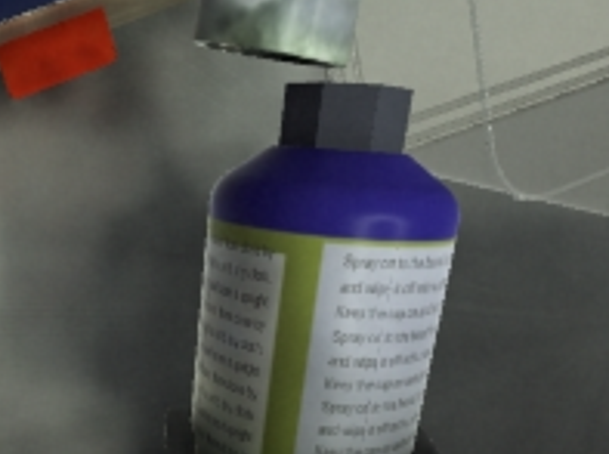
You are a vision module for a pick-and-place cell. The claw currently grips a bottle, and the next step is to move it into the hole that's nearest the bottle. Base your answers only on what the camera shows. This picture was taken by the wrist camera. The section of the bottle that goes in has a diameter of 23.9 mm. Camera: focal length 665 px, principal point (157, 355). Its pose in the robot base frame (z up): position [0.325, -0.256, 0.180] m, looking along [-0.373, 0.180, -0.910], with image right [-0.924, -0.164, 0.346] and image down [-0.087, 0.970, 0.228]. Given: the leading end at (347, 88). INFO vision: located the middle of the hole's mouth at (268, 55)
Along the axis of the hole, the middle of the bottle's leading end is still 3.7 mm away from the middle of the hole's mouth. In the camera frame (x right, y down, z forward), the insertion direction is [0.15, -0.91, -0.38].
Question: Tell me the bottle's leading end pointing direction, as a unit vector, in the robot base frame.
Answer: [0.14, -0.99, 0.09]
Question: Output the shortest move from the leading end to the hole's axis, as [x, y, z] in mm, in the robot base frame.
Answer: [13.8, -0.7, -9.3]
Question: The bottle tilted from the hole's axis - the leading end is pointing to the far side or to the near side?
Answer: far side
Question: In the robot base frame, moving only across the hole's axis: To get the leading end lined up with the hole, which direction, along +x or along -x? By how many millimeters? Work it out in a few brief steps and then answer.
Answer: Move right ≈ -16.6 mm, along [-0.87, 0.03, 0.50]
Move to the far side ≈ 1.2 mm, along [-0.49, -0.21, -0.84]
x: -16.6 × -0.87 + 1.2 × -0.49 = 13.9 mm
Answer: +x, 13.9 mm
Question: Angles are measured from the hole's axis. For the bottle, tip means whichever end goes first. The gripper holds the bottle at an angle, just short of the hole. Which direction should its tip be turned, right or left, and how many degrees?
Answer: Right, 6 degrees
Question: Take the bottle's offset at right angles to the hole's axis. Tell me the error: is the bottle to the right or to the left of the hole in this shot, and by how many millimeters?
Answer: To the right, 16.6 millimeters
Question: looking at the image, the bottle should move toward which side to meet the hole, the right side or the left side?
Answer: the left side
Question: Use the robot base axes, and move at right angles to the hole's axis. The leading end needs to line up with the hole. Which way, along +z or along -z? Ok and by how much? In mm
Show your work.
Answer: Move right ≈ -16.6 mm, along [-0.87, 0.03, 0.50]
Move to the far side ≈ 1.2 mm, along [-0.49, -0.21, -0.84]
z: -16.6 × 0.5 + 1.2 × -0.84 = -9.3 mm
Answer: -z, 9.3 mm
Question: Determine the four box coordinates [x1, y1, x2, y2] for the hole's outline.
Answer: [202, 43, 336, 66]
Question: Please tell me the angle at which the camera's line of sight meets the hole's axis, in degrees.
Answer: 87 degrees
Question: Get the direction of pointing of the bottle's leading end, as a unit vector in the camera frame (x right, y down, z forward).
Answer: [0.06, -0.95, -0.31]
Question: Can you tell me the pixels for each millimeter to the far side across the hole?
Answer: 0.4
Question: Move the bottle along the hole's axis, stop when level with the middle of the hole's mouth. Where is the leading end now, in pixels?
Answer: (351, 68)
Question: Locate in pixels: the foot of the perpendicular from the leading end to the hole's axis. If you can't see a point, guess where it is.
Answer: (264, 74)
